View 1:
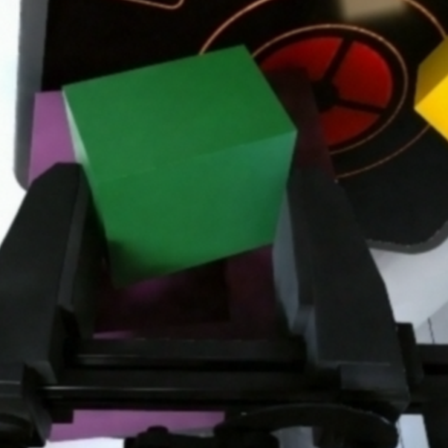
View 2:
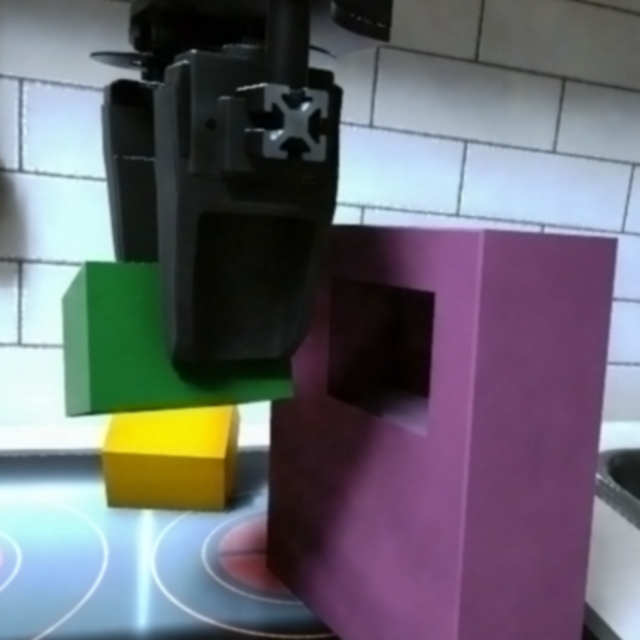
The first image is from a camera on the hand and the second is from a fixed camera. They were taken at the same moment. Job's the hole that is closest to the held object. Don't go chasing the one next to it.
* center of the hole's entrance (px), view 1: [148, 277]
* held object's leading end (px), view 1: [177, 221]
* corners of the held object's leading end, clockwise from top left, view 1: [84, 202], [232, 162], [274, 242], [114, 290]
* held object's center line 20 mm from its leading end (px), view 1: [177, 165]
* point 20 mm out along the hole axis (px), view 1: [139, 233]
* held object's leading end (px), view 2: [256, 343]
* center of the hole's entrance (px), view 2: [374, 349]
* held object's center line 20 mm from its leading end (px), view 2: [163, 345]
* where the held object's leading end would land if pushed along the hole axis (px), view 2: [353, 338]
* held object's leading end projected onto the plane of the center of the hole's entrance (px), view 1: [184, 277]
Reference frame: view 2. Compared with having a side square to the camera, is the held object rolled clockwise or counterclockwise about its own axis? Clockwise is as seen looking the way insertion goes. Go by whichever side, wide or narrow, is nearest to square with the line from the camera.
counterclockwise
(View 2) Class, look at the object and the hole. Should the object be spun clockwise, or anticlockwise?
clockwise
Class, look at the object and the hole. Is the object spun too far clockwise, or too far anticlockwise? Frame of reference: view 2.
anticlockwise
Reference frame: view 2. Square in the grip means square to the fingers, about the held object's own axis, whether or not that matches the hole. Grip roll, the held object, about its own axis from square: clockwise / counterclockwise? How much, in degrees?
counterclockwise, 21°
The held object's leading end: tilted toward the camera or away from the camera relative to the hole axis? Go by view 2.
toward
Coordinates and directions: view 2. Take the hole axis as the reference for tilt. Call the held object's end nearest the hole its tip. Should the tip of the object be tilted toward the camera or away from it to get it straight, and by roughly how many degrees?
Away from the camera, 4°
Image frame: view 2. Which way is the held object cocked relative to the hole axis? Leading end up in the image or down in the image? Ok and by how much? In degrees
down, 1°
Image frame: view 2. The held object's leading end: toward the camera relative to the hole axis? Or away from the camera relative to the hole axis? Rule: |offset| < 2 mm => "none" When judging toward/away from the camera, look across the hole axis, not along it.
away
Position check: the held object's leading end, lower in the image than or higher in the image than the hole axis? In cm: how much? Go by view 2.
higher, 0.29 cm
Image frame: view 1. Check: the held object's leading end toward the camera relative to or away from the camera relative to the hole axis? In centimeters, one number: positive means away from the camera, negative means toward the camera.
-0.19
